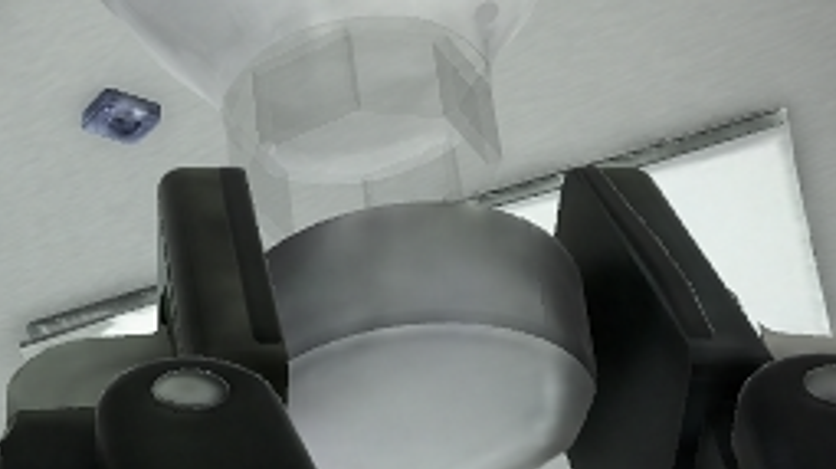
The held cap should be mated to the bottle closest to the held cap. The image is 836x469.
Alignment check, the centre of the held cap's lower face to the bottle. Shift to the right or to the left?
left
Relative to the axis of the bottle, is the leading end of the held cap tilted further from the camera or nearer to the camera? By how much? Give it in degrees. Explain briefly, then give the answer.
If it were straight, the held cap would be seen about 59° from end-on
It's seen about 57° from end-on
Its rear end leans 59 - 57 = 2° nearer to the camera, so its leading end points further from the camera
=> further, 2°
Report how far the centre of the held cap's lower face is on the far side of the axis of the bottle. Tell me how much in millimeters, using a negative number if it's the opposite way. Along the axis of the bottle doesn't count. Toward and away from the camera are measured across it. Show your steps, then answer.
Leading end at (400, 301), bottle at (366, 182)
Gap along the axis ≈ 16.6 mm
Pushed straight on, it lands at (379, 141)
Its miss has a component of 38.2 px nearer to the camera
Scale that way ≈ 6.53 px/mm
Offset = 38.2 / 6.53 = 5.8 mm
=> -5.8
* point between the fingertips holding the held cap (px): (392, 272)
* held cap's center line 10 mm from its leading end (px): (411, 403)
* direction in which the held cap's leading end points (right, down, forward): [0.00, -0.87, 0.49]
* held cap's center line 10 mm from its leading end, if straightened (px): (414, 405)
